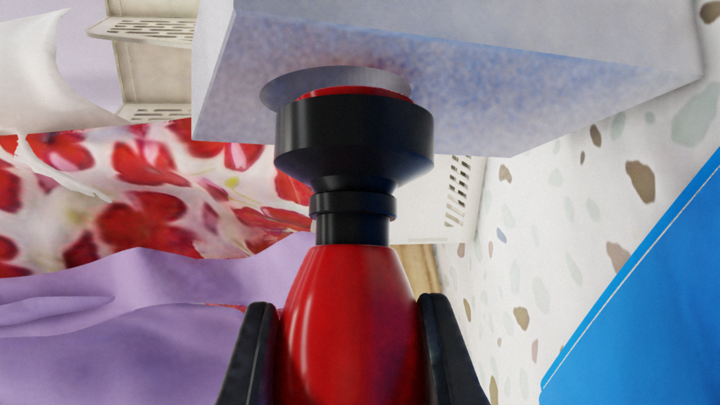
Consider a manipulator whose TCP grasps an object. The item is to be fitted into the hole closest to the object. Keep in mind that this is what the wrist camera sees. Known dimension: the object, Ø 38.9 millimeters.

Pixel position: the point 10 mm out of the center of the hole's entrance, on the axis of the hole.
(337, 133)

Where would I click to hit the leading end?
(355, 108)

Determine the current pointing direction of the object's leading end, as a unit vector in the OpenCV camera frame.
[0.02, -0.98, 0.18]

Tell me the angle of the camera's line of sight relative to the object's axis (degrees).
70 degrees

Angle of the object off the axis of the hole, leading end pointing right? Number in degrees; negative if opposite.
4

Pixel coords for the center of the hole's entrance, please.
(335, 96)

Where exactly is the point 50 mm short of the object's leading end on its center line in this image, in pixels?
(351, 312)

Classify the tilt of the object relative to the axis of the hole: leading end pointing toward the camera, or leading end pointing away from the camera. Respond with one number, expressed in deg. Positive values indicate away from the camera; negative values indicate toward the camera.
0

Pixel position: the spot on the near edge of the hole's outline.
(333, 65)

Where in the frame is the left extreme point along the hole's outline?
(260, 100)

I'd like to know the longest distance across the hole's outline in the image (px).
152 px

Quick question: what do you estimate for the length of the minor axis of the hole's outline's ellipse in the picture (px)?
55 px

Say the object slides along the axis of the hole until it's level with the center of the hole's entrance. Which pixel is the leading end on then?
(353, 83)

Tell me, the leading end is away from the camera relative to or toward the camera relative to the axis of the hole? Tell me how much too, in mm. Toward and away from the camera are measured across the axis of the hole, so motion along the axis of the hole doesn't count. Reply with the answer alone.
toward, 8.4 mm

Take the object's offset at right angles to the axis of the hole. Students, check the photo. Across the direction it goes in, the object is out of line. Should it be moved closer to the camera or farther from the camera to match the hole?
Farther

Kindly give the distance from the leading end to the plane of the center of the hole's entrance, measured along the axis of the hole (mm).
6.4 mm
